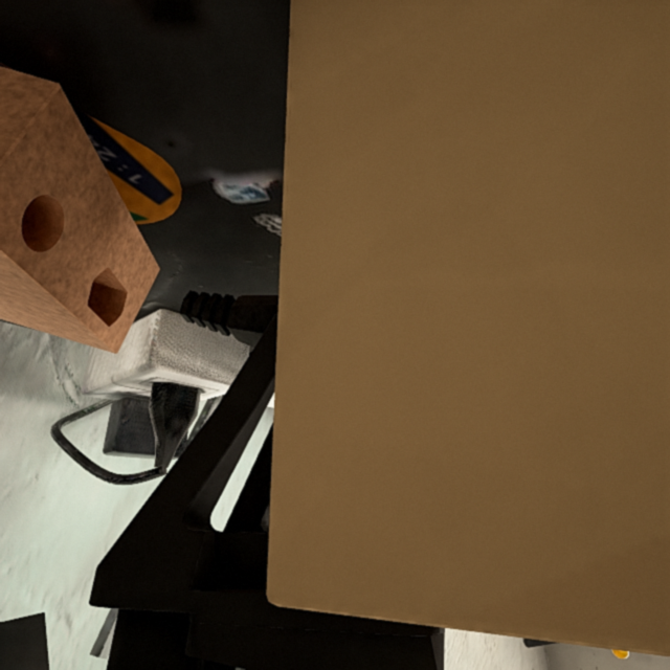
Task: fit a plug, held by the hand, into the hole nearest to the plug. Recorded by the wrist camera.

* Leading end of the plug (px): (188, 306)
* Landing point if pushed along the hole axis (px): (107, 282)
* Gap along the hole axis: 29.6 mm
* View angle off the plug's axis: 60.4 degrees
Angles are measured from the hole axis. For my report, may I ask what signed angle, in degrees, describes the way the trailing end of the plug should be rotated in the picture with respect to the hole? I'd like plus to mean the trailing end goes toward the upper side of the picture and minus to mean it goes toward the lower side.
-2.9°
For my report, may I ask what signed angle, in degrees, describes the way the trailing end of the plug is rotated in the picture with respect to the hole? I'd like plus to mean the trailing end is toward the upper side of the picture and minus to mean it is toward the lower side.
+2.9°
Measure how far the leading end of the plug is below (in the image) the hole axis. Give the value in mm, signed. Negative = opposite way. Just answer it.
-5.3
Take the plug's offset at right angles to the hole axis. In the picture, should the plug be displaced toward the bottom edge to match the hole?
Yes
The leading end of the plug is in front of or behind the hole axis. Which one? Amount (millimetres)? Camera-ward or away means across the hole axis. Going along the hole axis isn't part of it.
In front, 4.0 mm
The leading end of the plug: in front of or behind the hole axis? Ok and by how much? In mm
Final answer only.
In front, 4.0 mm
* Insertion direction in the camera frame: [-0.96, -0.29, 0.01]
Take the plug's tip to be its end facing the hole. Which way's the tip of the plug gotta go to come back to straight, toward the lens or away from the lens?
Toward
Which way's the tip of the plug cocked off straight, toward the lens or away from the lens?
Away
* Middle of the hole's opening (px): (108, 298)
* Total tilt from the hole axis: 10.6 degrees
